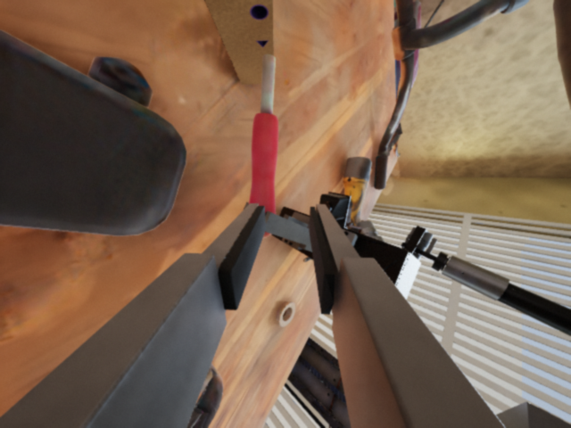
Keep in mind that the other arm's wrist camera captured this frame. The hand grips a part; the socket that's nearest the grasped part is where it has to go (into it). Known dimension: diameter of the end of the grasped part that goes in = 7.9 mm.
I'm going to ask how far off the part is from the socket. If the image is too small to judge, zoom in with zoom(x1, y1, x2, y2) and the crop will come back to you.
zoom(200, 0, 340, 140)
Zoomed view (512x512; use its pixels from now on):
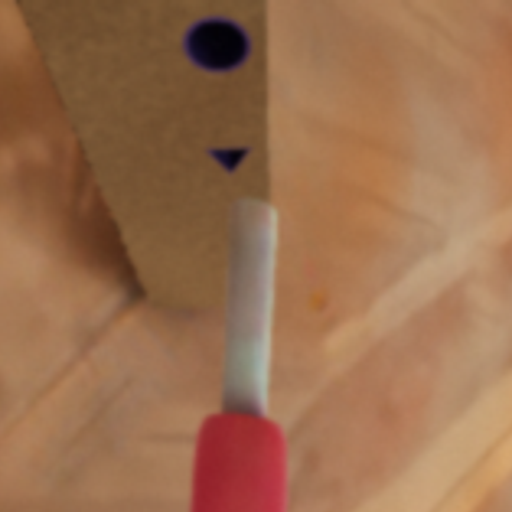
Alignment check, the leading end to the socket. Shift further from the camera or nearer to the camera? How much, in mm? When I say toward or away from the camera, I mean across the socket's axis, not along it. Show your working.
Leading end at [253, 211], socket at [217, 46]
Gap along the axis ≈ 20.4 mm
Pushed straight in, it lands at [242, 49]
Its miss has a component of 4.2 px further from the camera
Scale that way ≈ 5.34 px/mm
Offset = 4.2 / 5.34 = 0.8 mm
Answer: nearer, 0.8 mm
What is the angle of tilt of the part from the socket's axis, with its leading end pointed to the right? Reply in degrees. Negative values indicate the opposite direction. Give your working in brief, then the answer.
Leading end at [253, 211]
30 mm back along its center line: [243, 417]
If it were straight, that would be at [267, 418]
The difference has a component of 24.1 px to the left
At about 5.72 px/mm, that's 24.1 / 5.72 = 4.2 mm
Its rear end leans asin(4.2 / 30) = 8° that way, so its leading end points to the right
Answer: 8
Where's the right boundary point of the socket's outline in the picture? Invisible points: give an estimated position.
[246, 45]
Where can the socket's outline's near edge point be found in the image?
[214, 21]
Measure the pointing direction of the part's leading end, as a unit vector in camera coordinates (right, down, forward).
[0.08, -0.96, -0.27]
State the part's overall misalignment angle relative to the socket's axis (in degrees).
8°
